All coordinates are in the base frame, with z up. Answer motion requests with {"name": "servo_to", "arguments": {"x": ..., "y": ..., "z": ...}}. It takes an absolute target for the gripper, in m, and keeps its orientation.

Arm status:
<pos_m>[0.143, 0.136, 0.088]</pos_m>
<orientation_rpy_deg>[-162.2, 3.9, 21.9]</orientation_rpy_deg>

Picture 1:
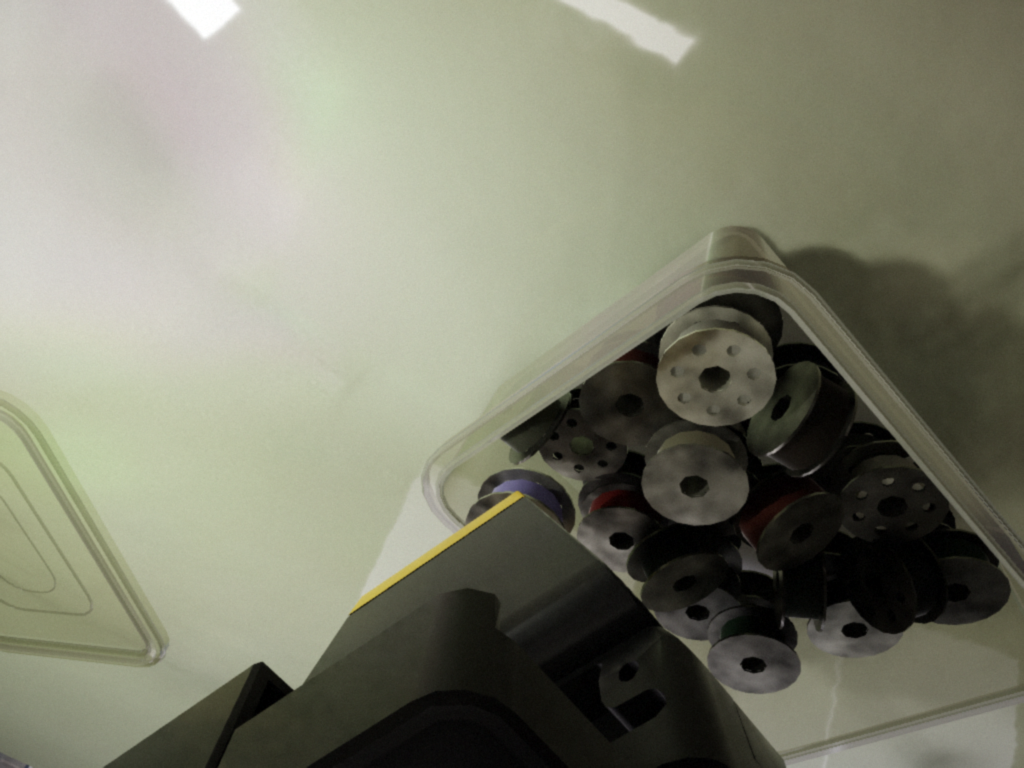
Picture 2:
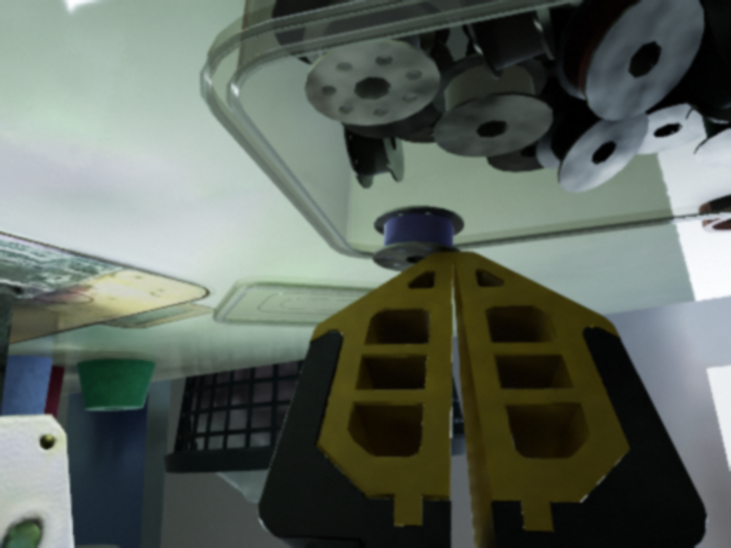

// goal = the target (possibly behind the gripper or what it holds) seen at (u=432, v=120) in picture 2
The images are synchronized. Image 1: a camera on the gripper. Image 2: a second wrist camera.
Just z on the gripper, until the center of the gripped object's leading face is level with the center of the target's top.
{"name": "servo_to", "arguments": {"x": 0.143, "y": 0.136, "z": 0.065}}

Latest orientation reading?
[-162.2, 3.9, 21.9]
